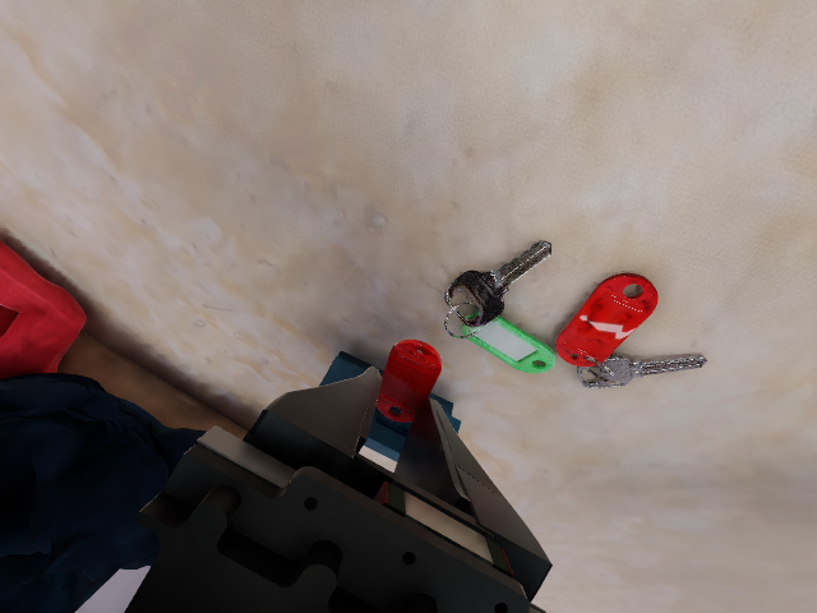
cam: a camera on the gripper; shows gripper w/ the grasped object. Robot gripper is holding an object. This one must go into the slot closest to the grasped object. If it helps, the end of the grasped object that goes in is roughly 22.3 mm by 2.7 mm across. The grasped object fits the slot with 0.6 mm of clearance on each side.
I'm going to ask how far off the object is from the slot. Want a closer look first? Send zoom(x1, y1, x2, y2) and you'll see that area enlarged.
zoom(330, 320, 490, 480)
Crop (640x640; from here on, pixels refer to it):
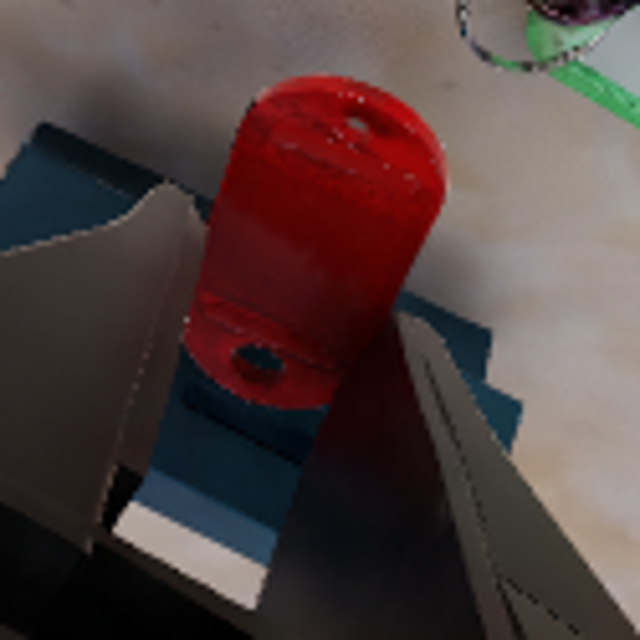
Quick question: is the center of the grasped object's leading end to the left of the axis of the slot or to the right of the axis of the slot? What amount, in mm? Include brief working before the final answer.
Leading end at [246, 390], slot at [270, 432]
Gap along the axis ≈ 9.4 mm
Pushed straight in, it lands at [225, 409]
Its miss has a component of 44.9 px to the left
Scale that way ≈ 7.93 px/mm
Offset = 44.9 / 7.93 = 5.7 mm
Answer: 5.7 mm left
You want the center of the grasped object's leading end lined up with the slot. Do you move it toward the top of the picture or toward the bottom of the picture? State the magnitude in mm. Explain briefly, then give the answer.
Leading end at [246, 390], slot at [270, 432]
Gap along the axis ≈ 9.4 mm
Pushed straight in, it lands at [225, 409]
Its miss has a component of 19.8 px toward the top of the picture
Scale that way ≈ 8.41 px/mm
Offset = 19.8 / 8.41 = 2.4 mm
Answer: 2.4 mm down
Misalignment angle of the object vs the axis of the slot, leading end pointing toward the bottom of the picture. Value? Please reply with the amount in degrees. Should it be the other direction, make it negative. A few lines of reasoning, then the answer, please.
Leading end at [246, 390]
30 mm back along its center line: [317, 221]
If it were straight, that would be at [327, 317]
The difference has a component of 101.2 px toward the top of the picture
At about 9.49 px/mm, that's 101.2 / 9.49 = 10.7 mm
Its back end leans asin(10.7 / 30) = 21° that way, so its leading end points toward the bottom of the picture
Answer: 21
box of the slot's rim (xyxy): [177, 373, 360, 492]
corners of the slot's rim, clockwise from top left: [191, 373], [360, 461], [349, 492], [177, 403]
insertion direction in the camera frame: [-0.31, 0.49, 0.81]
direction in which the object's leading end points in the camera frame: [-0.27, 0.77, 0.58]
